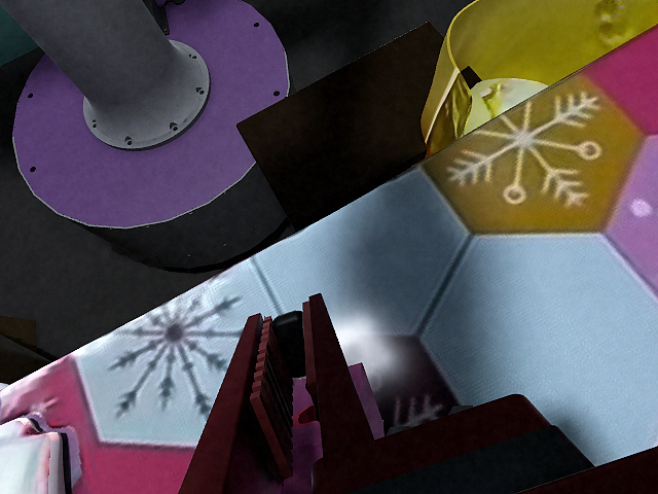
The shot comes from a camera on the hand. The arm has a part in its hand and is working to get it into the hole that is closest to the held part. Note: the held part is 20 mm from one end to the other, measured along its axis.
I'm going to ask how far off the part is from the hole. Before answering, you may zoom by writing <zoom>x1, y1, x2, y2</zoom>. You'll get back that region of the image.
<zoom>210, 260, 430, 480</zoom>
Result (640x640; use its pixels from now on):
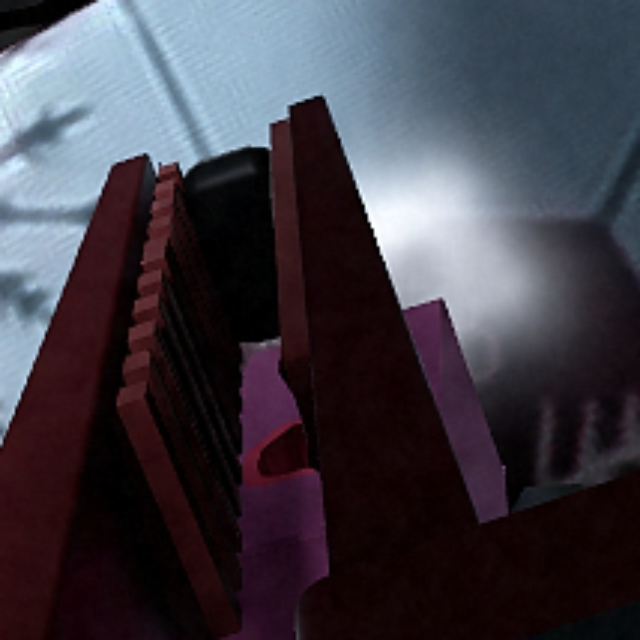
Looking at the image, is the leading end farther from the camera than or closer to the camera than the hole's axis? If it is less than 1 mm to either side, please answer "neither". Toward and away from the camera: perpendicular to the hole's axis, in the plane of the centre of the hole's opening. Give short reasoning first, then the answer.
Leading end at [285, 330], hole at [322, 439]
Gap along the axis ≈ 13.9 mm
Pushed straight in, it lands at [330, 455]
Its miss has a component of 18.0 px closer to the camera
Scale that way ≈ 4.24 px/mm
Offset = 18.0 / 4.24 = 4.2 mm
Final answer: Closer
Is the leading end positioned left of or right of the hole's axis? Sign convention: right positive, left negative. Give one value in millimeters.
0.2
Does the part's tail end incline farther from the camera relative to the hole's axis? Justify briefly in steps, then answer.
If it were straight, the part would be seen about 71° from end-on
It's seen about 64° from end-on
Its tail end leans 71 - 64 = 7° closer to the camera, so its leading end points farther from the camera
Final answer: No
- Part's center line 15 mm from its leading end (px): [238, 199]
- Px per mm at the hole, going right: 9.5
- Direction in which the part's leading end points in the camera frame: [0.31, 0.93, 0.20]
